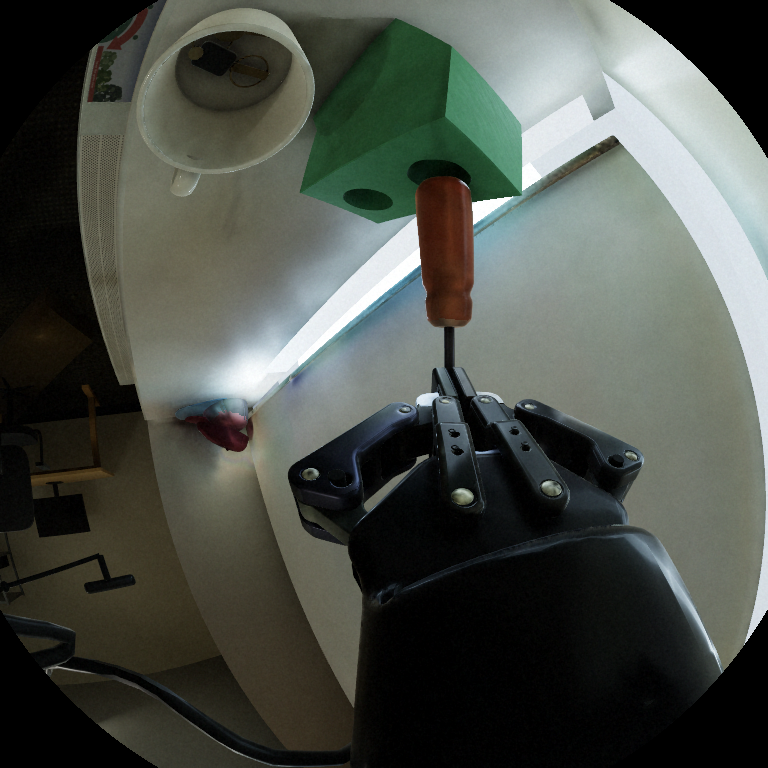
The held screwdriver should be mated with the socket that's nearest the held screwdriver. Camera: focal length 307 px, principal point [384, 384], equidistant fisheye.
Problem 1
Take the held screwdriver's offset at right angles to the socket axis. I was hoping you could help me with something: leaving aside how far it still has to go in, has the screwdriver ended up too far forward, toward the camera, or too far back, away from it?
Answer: back
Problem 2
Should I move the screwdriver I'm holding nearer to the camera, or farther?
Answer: I should move it nearer.
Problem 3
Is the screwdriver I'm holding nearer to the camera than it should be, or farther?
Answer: It's farther than it should be.
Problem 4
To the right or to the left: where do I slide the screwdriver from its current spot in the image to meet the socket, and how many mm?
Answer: To the left, 3 mm
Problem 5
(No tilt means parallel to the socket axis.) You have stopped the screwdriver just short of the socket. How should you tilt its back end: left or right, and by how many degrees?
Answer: Left, 9°
